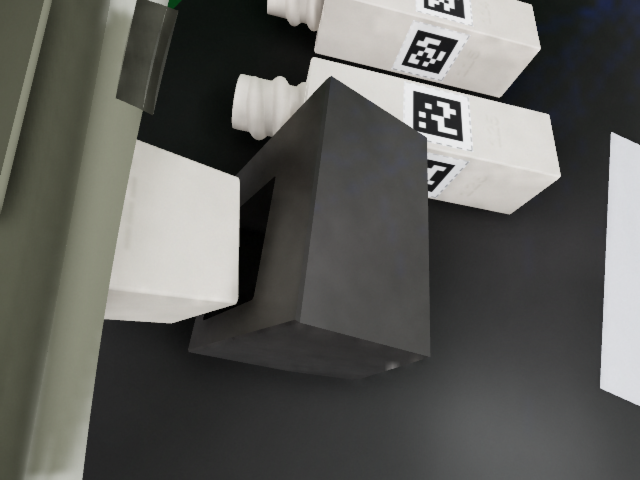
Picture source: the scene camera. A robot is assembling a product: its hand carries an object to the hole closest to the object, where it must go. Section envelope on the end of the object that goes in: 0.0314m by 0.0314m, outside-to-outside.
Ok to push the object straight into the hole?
Not yet. Tilt the object's rear end 5° toward the top of the picture and 14° further from the camera, pivoting on its leading end. Shift the object 3.2 mm toward the top of the picture and 0.8 mm further from the camera. Then slide it straight in.
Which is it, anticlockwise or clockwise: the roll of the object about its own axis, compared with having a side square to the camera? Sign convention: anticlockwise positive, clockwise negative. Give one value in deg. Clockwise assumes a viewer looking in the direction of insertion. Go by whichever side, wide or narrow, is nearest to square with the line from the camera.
21
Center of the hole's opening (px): [237, 251]
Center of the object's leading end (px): [205, 254]
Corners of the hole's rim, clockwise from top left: [226, 219], [276, 175], [253, 299], [202, 320]
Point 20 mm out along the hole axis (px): [162, 226]
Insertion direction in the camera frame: [0.82, 0.32, 0.48]
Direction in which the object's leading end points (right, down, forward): [0.70, 0.21, 0.69]
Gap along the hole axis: 8.1 mm
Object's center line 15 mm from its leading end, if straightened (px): [145, 235]
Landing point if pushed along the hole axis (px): [234, 263]
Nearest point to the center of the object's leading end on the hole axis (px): [208, 242]
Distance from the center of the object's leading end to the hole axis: 3.3 mm
